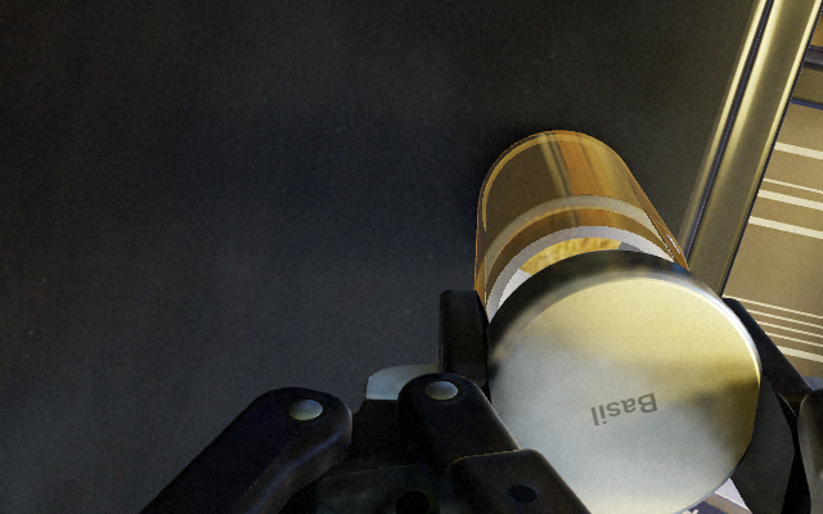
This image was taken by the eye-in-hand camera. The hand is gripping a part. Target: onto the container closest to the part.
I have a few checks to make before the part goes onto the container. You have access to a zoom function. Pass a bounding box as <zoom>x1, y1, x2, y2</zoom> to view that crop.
<zoom>250, 14, 750, 514</zoom>
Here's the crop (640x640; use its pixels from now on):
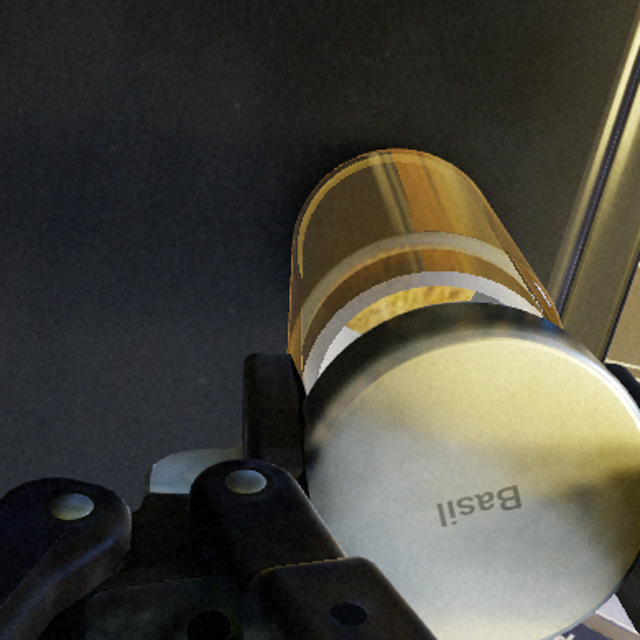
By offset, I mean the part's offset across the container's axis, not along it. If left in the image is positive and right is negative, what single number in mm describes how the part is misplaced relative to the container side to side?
-1 mm
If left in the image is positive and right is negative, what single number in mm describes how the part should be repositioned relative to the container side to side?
+1 mm
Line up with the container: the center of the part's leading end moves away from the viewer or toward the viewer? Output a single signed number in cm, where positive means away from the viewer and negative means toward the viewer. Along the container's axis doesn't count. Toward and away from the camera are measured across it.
-0.2
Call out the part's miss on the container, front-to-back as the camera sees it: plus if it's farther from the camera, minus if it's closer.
+2 mm
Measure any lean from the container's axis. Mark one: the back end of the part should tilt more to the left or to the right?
left
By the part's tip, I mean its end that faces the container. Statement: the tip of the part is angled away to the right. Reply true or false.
false
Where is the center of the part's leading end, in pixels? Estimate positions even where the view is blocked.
(456, 459)
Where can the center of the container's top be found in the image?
(426, 369)
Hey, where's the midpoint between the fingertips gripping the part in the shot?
(427, 409)
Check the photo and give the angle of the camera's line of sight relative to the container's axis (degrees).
22
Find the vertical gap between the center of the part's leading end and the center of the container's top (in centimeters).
2.8
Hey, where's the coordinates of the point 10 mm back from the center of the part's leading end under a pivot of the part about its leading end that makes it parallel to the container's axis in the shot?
(466, 495)
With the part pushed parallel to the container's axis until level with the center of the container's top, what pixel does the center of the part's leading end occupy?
(433, 379)
